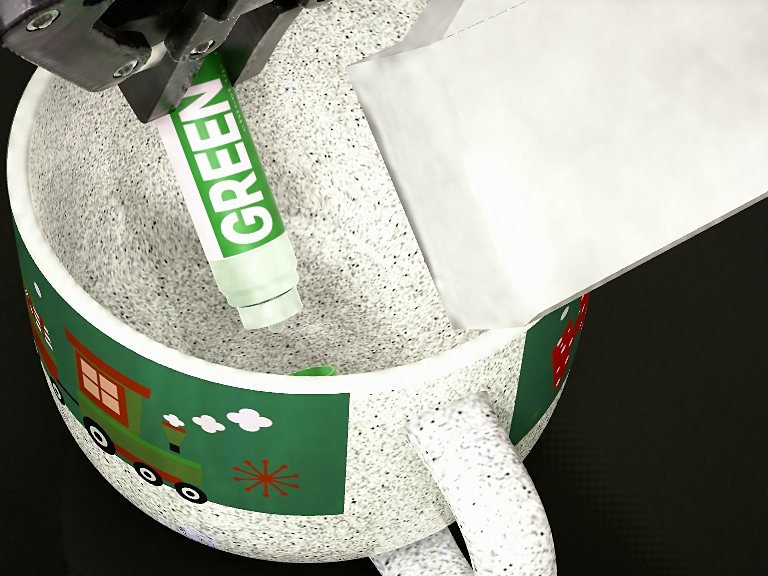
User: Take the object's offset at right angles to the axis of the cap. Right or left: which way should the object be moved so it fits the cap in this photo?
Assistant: right
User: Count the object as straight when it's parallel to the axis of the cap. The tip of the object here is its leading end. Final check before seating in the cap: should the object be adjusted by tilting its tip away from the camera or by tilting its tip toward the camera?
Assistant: It should be adjusted by tilting its tip 2.2° toward the camera.
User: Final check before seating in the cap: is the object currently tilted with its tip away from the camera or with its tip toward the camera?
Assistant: It is tilted with its tip 2.2° away from the camera.
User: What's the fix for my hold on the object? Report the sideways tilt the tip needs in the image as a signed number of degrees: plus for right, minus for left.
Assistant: -2.8°
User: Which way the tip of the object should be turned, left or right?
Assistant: It should be turned to the left.
